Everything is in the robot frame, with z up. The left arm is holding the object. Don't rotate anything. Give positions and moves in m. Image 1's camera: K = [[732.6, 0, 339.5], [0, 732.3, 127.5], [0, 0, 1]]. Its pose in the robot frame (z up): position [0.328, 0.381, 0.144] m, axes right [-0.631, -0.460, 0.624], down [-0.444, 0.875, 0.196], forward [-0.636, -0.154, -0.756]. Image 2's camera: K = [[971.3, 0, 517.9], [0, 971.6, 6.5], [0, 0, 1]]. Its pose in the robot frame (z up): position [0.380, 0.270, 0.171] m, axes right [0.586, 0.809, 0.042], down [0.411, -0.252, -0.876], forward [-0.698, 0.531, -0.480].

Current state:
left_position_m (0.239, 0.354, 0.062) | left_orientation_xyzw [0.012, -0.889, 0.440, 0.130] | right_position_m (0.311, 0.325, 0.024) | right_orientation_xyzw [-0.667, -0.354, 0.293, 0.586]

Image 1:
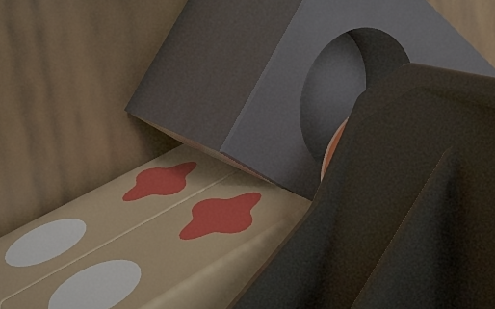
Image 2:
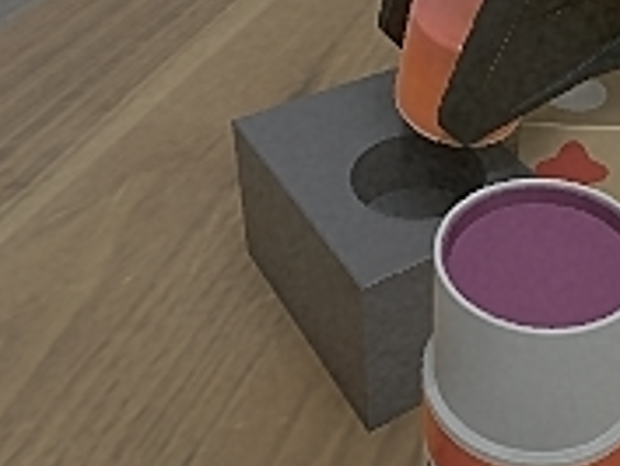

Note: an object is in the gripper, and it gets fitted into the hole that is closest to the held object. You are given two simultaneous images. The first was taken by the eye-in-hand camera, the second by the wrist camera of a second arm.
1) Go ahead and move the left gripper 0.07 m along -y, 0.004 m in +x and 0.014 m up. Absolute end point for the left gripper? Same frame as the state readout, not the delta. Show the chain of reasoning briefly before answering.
Now at (0.239, 0.354, 0.062)
Move by (0.004, -0.070, 0.014)
x: 0.239 + 0.004 = 0.243
y: 0.354 - 0.070 = 0.284
z: 0.062 + 0.014 = 0.076
=> (0.243, 0.284, 0.076)
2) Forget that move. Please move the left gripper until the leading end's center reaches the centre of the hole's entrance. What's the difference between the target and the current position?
(0.002, -0.011, -0.014)
